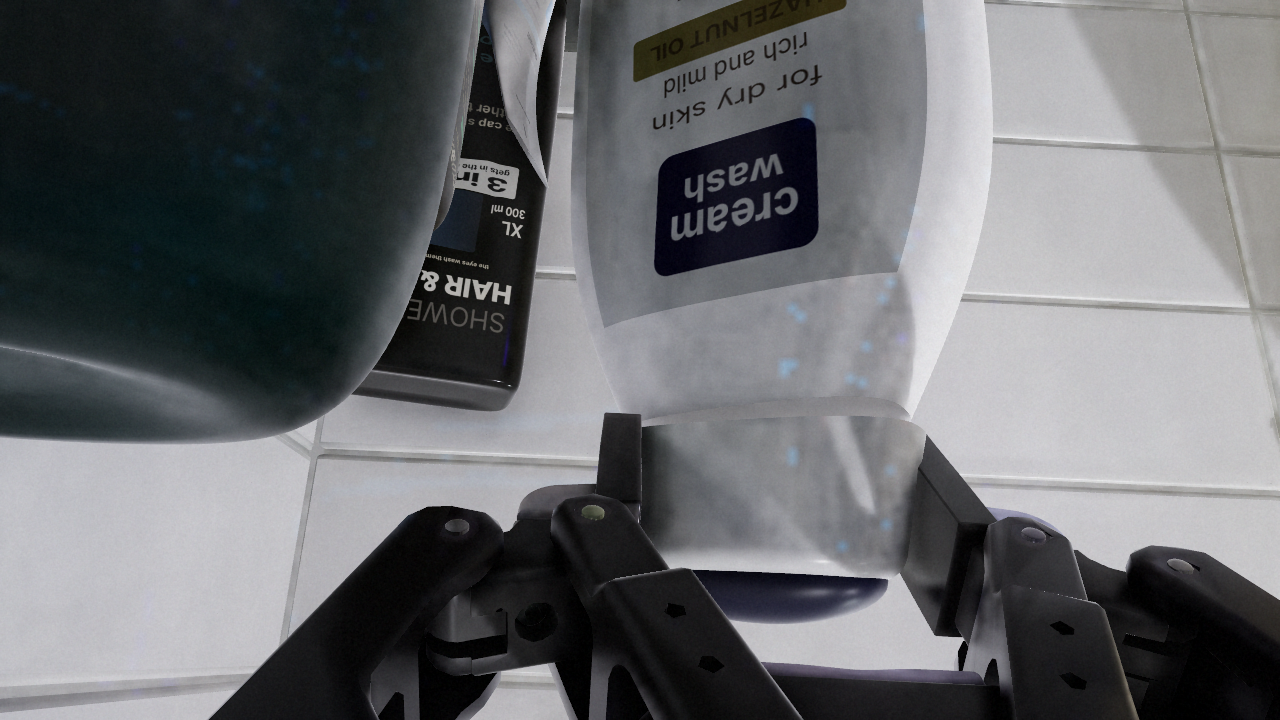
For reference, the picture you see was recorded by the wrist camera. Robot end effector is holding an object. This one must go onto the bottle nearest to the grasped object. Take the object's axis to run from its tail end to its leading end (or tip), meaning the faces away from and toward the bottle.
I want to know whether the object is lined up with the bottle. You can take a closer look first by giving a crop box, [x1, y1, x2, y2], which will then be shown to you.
[510, 110, 1120, 720]
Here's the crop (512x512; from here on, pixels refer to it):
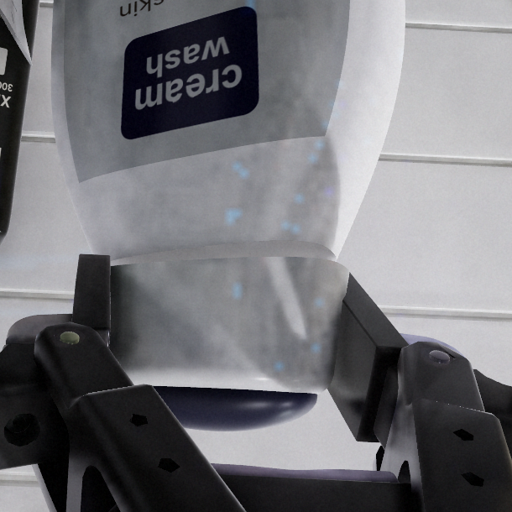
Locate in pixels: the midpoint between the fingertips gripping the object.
x=205, y=297
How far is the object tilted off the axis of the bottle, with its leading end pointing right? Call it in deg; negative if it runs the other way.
+1
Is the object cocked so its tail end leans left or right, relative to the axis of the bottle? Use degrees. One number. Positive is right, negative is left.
-1
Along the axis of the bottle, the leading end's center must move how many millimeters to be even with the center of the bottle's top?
5.9 mm
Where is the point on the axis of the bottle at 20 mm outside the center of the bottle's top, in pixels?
x=213, y=345
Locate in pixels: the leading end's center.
x=213, y=273
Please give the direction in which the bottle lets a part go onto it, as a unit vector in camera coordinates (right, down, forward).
[0.04, -0.94, 0.34]
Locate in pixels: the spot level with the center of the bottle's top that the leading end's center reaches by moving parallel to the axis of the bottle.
x=212, y=248
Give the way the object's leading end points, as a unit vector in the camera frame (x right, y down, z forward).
[0.05, -0.97, 0.26]
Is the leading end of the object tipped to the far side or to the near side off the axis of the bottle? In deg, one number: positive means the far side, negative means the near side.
-5
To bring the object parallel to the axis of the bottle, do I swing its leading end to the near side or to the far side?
far side
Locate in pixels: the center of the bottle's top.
x=212, y=265
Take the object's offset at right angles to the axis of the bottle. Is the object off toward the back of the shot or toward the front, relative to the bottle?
Toward the front
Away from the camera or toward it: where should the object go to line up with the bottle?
Away from it
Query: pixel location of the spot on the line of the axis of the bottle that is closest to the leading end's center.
x=212, y=288
